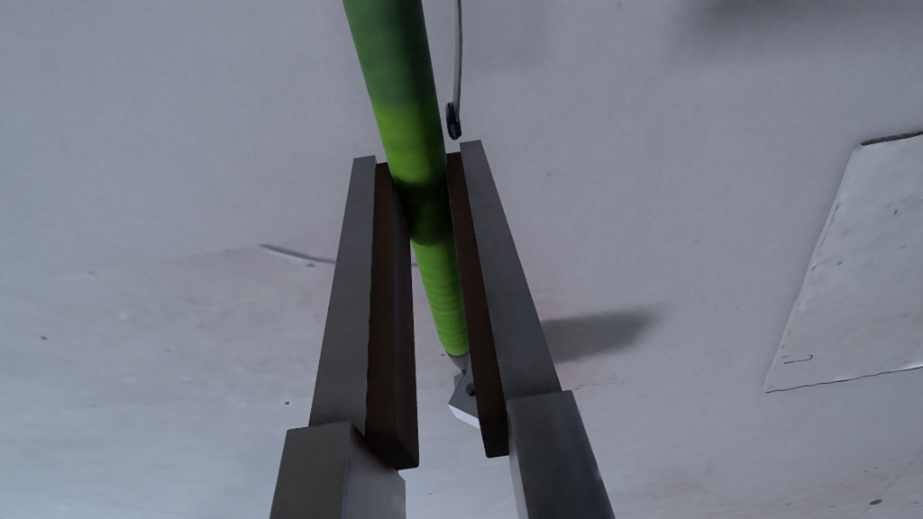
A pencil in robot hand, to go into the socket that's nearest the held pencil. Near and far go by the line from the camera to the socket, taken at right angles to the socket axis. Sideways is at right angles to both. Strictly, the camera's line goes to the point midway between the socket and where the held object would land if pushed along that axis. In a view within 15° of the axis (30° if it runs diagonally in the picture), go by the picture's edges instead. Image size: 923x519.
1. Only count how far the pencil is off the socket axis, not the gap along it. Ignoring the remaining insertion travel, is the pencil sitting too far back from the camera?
No.
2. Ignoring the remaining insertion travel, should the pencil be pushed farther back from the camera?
Yes.
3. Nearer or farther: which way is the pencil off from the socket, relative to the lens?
Nearer
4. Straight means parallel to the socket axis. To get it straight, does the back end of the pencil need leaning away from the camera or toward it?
Toward the camera
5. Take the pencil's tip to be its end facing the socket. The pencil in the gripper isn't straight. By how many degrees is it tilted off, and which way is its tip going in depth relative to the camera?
4°, tip toward the camera
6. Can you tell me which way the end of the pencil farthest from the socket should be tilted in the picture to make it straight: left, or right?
Left
